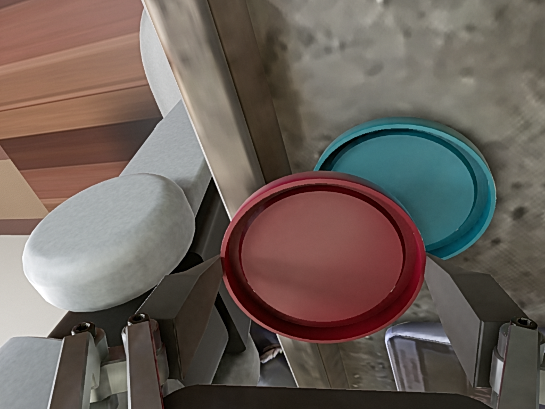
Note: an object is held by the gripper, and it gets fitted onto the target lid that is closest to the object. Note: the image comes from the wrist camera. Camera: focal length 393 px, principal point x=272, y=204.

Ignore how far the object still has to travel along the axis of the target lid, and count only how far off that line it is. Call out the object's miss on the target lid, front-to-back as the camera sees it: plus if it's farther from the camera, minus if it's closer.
+7.0 mm

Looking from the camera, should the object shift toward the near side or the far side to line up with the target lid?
Near side

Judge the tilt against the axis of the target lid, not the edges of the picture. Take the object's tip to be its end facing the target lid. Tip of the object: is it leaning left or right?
Left.

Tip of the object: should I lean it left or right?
Right.

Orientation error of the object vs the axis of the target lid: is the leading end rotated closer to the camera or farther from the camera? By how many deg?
11° farther

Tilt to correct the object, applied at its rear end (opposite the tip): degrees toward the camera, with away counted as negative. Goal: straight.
-11°

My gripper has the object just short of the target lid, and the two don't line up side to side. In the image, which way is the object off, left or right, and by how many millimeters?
Left, 27.4 mm

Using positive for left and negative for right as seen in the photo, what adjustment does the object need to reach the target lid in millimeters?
-27.4 mm

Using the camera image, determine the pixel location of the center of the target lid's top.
x=395, y=204

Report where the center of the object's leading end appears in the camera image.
x=320, y=257

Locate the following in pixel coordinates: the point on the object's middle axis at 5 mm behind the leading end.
x=320, y=265

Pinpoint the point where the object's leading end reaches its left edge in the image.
x=225, y=248

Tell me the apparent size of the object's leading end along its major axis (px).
195

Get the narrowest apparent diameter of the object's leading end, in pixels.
158

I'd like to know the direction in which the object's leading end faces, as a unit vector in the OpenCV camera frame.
[0.10, -0.48, 0.87]

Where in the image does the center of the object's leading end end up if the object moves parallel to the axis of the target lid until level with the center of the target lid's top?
x=334, y=205
